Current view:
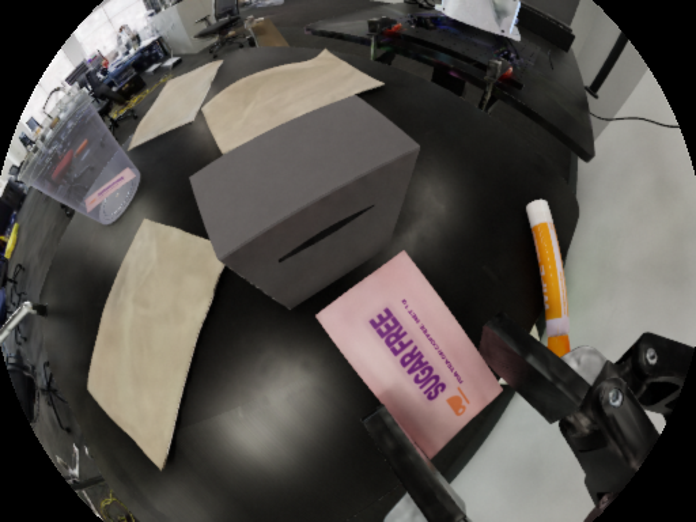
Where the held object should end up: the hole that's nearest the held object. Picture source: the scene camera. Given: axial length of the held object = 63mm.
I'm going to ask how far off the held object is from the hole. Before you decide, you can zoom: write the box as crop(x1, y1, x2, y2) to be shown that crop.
crop(210, 140, 580, 510)
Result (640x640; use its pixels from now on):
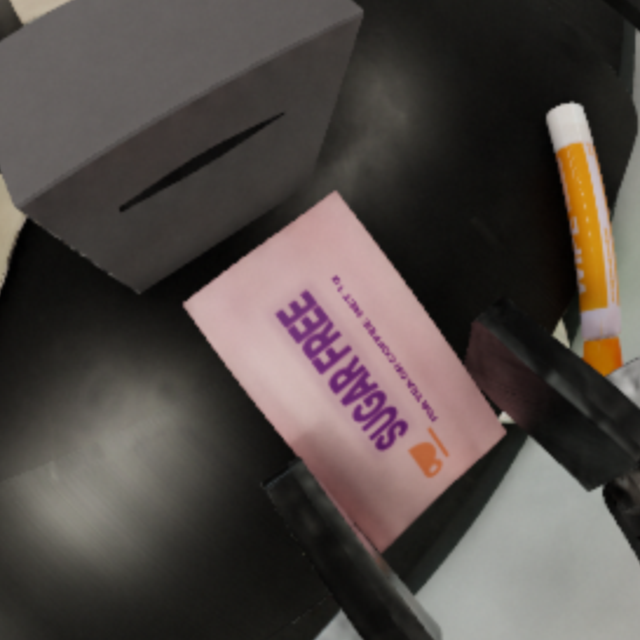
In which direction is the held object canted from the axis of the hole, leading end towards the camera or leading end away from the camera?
Towards
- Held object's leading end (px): (261, 243)
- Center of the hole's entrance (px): (205, 158)
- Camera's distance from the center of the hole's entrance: 8.2 cm
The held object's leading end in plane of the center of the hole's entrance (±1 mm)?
No
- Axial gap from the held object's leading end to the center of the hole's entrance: 20 mm
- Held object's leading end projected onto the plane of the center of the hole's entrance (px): (202, 160)
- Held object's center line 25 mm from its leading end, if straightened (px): (343, 359)
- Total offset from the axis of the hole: 1 mm
